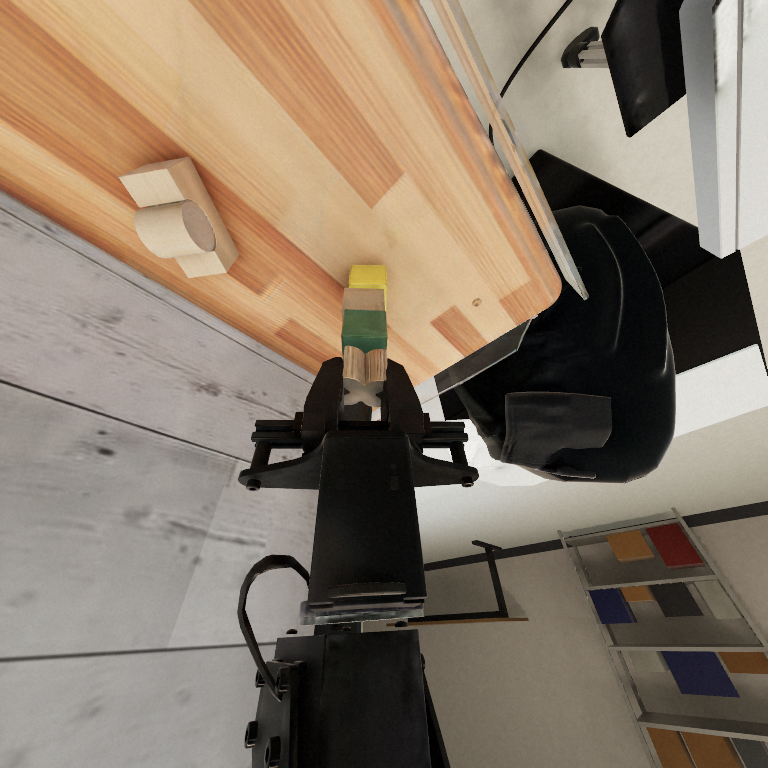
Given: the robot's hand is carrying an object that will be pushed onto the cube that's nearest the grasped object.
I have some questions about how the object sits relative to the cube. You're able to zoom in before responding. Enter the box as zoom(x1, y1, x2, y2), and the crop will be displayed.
zoom(290, 280, 430, 420)
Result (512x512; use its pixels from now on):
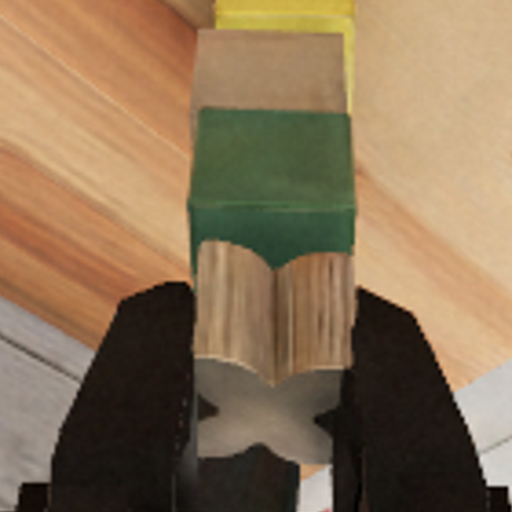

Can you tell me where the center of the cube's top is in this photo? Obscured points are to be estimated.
[271, 270]

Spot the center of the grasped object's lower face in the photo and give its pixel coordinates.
[269, 299]

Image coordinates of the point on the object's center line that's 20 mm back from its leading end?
[266, 393]

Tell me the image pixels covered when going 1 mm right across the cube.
5.7

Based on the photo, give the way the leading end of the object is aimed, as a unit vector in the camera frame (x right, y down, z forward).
[-0.03, -0.76, 0.65]

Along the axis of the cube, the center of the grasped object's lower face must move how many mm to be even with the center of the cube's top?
13 mm

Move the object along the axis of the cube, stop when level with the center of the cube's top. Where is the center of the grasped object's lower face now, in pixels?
[270, 245]

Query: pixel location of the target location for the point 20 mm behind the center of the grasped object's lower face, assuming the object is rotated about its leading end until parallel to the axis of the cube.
[266, 391]

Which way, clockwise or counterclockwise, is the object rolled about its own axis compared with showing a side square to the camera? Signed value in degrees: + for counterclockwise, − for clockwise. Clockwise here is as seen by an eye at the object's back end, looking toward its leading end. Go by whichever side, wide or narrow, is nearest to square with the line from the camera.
-5

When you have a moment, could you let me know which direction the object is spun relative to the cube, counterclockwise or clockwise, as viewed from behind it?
Clockwise

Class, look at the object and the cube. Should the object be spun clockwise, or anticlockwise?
anticlockwise

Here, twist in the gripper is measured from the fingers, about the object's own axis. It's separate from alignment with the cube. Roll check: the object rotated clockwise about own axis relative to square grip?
yes

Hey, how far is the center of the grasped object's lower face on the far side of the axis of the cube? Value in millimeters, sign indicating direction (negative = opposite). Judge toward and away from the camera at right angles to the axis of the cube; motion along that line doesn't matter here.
-6

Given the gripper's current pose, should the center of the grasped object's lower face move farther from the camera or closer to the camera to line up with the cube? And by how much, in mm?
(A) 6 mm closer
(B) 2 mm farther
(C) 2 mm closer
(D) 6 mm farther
D
